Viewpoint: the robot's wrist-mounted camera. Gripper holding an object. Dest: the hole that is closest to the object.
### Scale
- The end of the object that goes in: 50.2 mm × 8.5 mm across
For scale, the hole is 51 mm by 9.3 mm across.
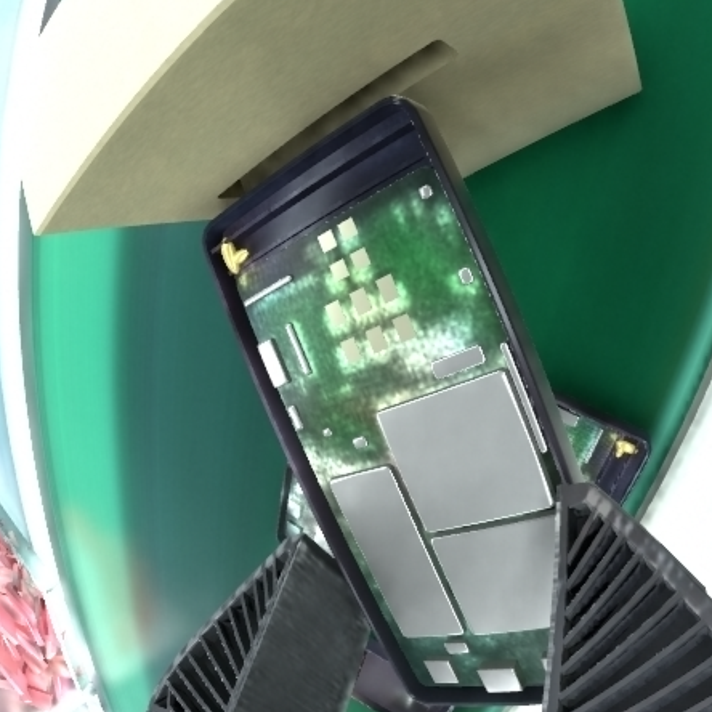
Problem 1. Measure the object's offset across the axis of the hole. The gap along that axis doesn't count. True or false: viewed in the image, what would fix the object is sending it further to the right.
True
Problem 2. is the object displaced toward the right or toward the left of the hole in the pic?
toward the left
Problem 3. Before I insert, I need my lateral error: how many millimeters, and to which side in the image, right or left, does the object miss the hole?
7 mm, left
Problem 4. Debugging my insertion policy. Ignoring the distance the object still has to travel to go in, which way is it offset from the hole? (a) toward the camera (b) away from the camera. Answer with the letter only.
b
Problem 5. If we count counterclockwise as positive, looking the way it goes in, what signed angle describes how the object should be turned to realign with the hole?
2.4°
